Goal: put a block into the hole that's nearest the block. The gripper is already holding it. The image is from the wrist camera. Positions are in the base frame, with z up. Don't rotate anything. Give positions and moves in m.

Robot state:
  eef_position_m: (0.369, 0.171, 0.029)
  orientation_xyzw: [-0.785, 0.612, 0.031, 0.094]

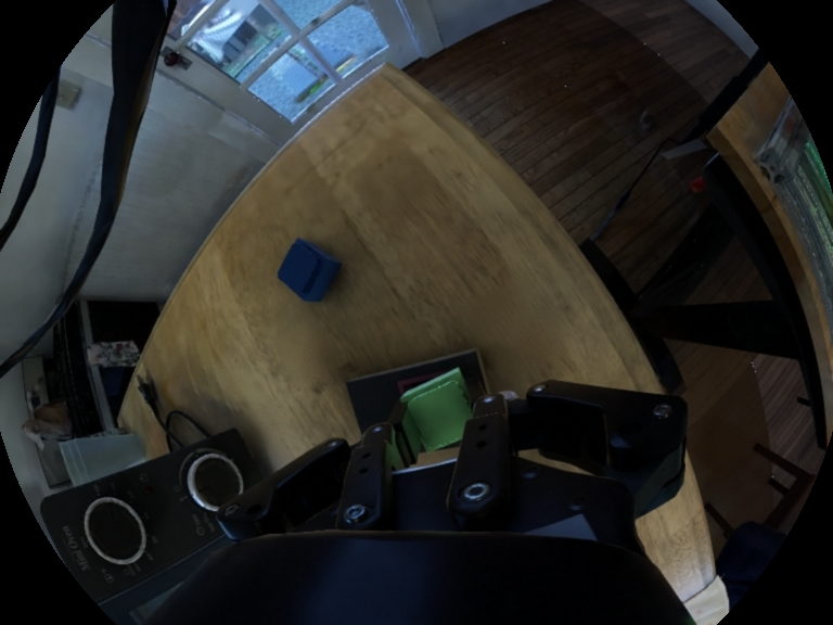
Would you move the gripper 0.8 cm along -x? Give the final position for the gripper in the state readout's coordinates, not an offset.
(0.361, 0.171, 0.029)
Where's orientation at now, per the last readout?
[-0.785, 0.612, 0.031, 0.094]
